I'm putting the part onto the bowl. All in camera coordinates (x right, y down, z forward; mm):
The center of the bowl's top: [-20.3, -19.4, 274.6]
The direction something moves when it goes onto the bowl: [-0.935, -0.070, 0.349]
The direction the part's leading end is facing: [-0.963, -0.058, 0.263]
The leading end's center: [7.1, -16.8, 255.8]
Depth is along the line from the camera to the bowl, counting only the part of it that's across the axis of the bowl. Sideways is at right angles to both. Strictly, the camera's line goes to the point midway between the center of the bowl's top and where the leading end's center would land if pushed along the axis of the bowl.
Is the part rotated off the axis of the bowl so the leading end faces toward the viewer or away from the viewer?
toward
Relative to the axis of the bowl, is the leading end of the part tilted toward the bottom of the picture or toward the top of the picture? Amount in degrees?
0.4° down
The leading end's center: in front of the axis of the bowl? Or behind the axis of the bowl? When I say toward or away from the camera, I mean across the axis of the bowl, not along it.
in front
